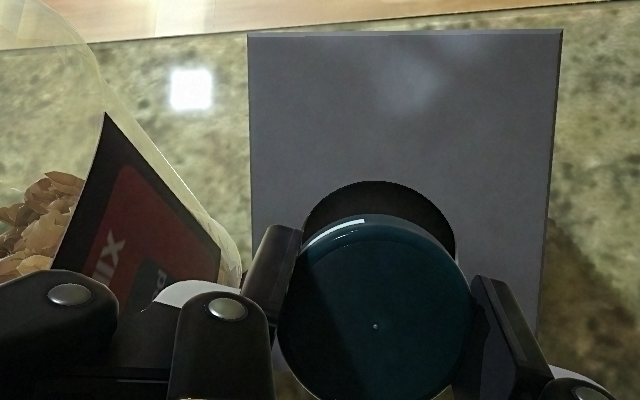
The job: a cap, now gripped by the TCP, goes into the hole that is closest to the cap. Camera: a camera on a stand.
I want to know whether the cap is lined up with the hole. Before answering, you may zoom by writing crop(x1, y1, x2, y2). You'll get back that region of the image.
crop(160, 20, 540, 400)
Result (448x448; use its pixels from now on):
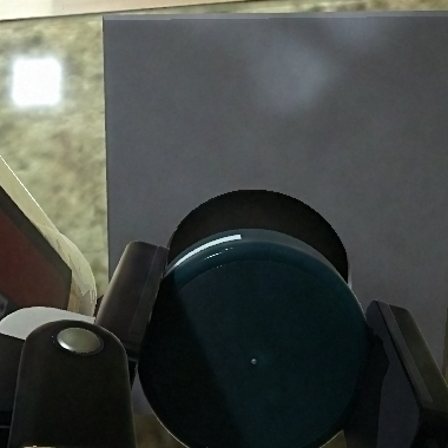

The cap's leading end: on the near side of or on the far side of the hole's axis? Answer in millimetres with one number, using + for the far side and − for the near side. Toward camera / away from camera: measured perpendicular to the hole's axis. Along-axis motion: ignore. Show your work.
Leading end at (249, 332), hole at (254, 283)
Gap along the axis ≈ 28.9 mm
Pushed straight in, it lands at (256, 286)
Its miss has a component of 2.2 px to the far side
Scale that way ≈ 4.11 px/mm
Offset = 2.2 / 4.11 = 0.5 mm
Answer: 0.5

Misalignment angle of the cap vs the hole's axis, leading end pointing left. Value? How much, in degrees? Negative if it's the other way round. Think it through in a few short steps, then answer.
Leading end at (249, 332)
10 mm back along its center line: (252, 351)
If it were straight, that would be at (246, 353)
The difference has a component of 6.0 px right
At about 5.75 px/mm, that's 6.0 / 5.75 = 1.0 mm
Its back end leans asin(1.0 / 10) = 6° that way, so its leading end points left
Answer: 6

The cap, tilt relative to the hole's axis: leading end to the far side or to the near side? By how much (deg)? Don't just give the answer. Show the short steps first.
If it were straight, the cap would be seen about 22° from end-on
It's seen about 20° from end-on
Its back end leans 22 - 20 = 2° to the near side, so its leading end points to the far side
Answer: Far side, 2 deg
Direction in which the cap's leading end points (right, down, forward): [0.04, -0.16, 0.99]
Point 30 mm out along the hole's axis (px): (246, 331)
